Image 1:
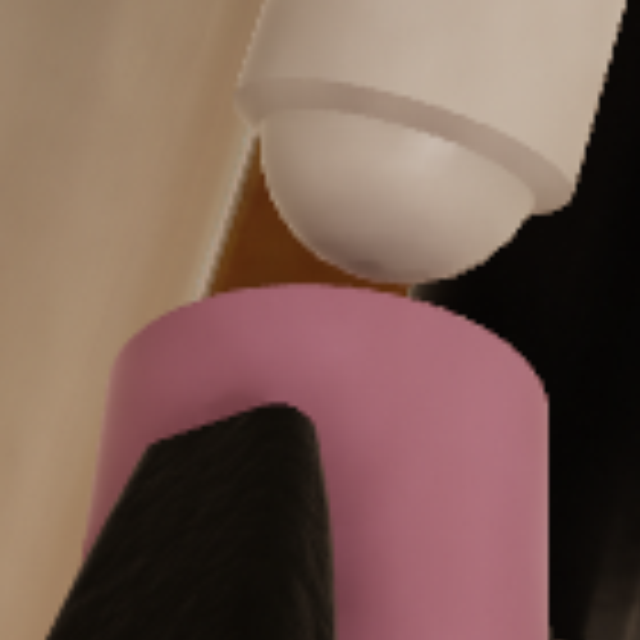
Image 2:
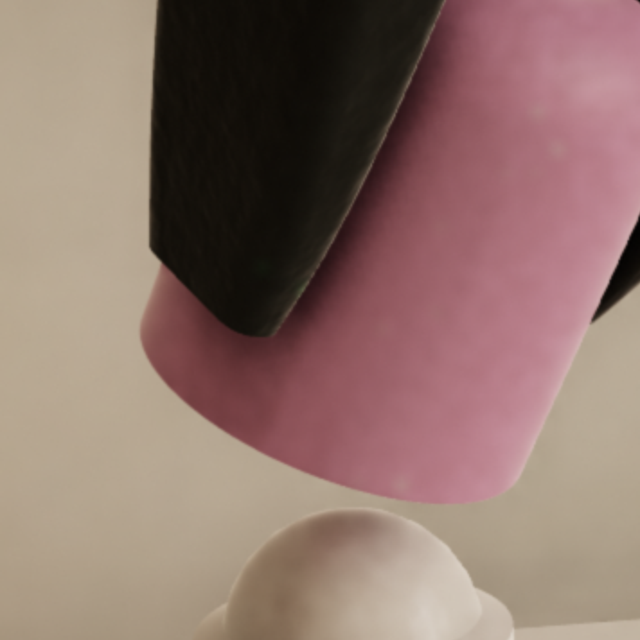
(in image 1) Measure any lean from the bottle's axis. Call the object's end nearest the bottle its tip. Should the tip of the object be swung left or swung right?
It should be swung right.

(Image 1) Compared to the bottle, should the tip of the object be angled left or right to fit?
Right.

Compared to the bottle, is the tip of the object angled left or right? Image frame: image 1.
Left.

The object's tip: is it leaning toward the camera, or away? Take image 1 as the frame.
away

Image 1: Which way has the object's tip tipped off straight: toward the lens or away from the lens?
Away from the lens, by 23.3°.
